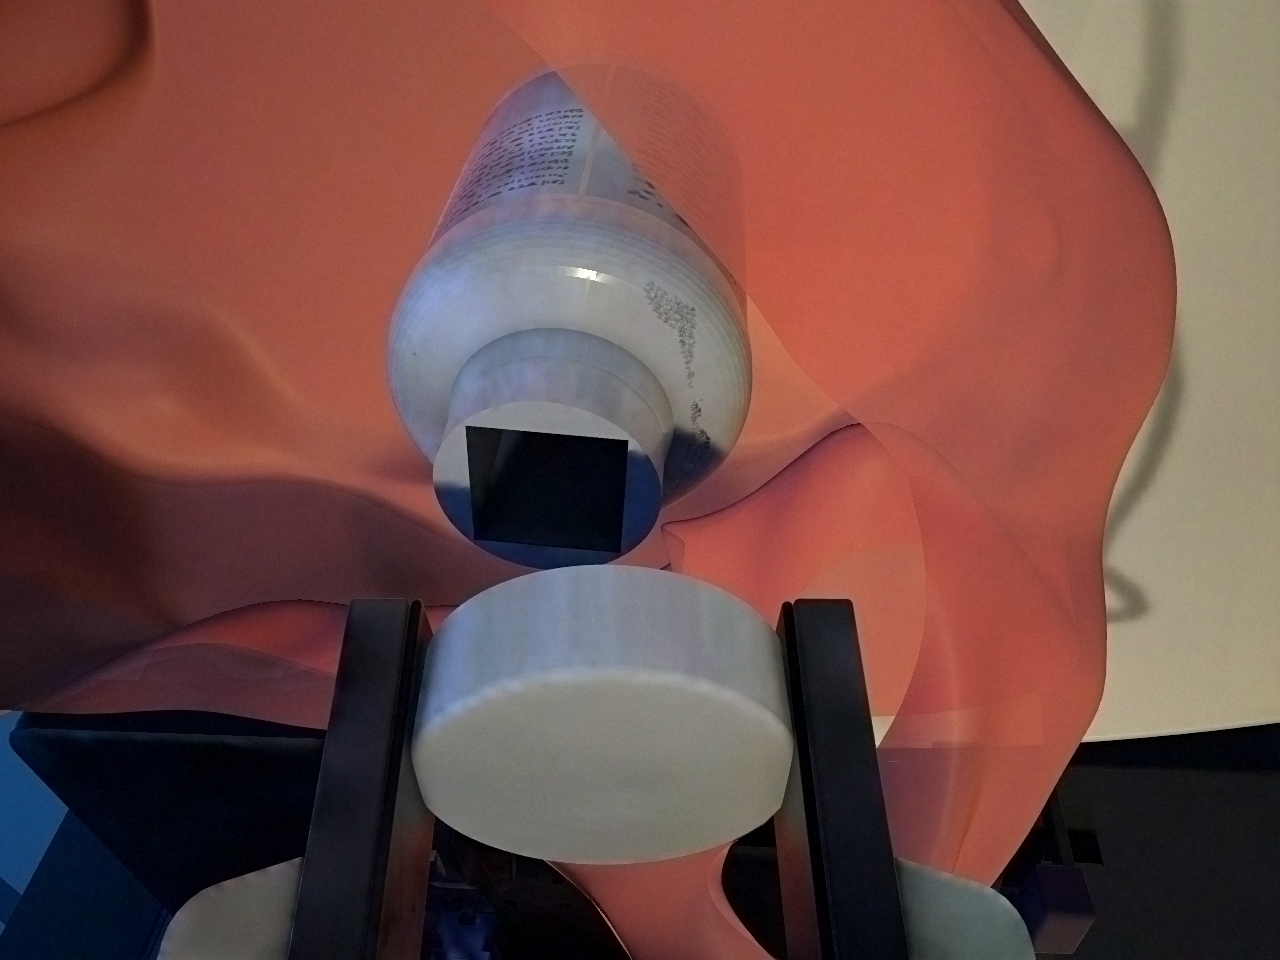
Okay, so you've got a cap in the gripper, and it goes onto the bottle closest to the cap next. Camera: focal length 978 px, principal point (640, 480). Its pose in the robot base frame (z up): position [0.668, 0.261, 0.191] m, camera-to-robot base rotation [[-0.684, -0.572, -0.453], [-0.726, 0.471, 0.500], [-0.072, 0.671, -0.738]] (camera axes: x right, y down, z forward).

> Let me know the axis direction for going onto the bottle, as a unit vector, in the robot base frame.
[0.00, 0.00, -1.00]
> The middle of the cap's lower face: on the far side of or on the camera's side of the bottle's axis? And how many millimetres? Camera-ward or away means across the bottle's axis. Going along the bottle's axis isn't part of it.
3.5 mm to the camera's side
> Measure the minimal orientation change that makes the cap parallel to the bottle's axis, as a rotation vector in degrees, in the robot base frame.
[-2, 5, 0]
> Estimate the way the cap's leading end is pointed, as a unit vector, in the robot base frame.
[0.09, 0.03, -1.00]
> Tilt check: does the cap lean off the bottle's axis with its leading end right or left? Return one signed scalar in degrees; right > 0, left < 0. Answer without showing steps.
-5.2
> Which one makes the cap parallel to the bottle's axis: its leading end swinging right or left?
Right
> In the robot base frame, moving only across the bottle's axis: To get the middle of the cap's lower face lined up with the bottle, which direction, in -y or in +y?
+y
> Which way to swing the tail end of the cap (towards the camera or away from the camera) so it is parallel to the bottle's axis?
Towards
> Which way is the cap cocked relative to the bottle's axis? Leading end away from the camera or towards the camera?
Towards
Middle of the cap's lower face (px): (606, 680)
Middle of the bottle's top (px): (546, 493)
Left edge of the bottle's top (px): (431, 474)
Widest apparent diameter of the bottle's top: 231 px
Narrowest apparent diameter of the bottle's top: 164 px
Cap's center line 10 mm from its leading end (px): (605, 763)
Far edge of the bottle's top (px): (537, 569)
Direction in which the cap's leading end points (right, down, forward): [-0.01, -0.71, 0.71]
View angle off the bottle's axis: 44.1 degrees
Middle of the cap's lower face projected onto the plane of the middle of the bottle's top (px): (629, 487)
